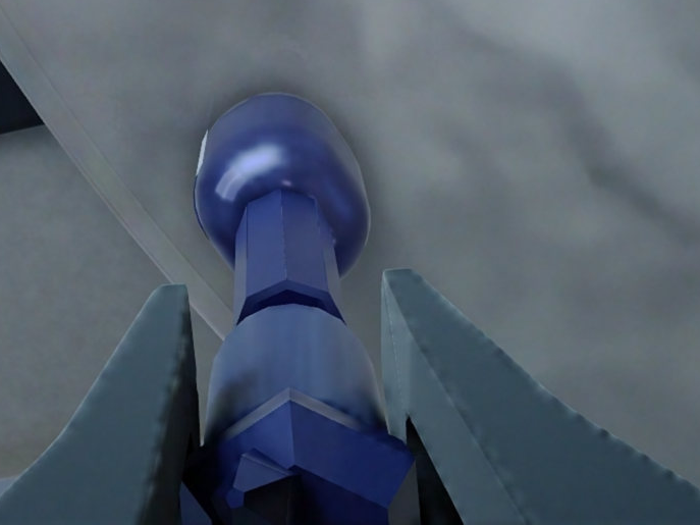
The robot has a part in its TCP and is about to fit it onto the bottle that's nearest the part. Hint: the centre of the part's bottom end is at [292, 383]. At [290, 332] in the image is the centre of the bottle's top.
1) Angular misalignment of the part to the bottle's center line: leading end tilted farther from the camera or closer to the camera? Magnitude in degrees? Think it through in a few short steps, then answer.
If it were straight, the part would be seen about 29° from end-on
It's seen about 15° from end-on
Its tail end leans 29 - 15 = 14° closer to the camera, so its leading end points farther from the camera
=> 14° farther
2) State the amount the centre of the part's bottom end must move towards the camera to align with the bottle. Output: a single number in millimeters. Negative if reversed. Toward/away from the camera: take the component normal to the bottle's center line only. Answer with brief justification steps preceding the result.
Leading end at [292, 383], bottle at [290, 332]
Gap along the axis ≈ 15.4 mm
Pushed straight on, it lands at [289, 328]
Its miss has a component of 3.5 px closer to the camera
Scale that way ≈ 6.52 px/mm
Offset = 3.5 / 6.52 = 0.5 mm
=> -0.5
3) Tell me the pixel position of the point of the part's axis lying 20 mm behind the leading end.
[295, 431]
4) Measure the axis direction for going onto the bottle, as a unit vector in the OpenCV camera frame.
[0.06, -0.29, 0.96]
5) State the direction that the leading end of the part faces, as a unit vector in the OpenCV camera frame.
[0.07, -0.04, 1.00]
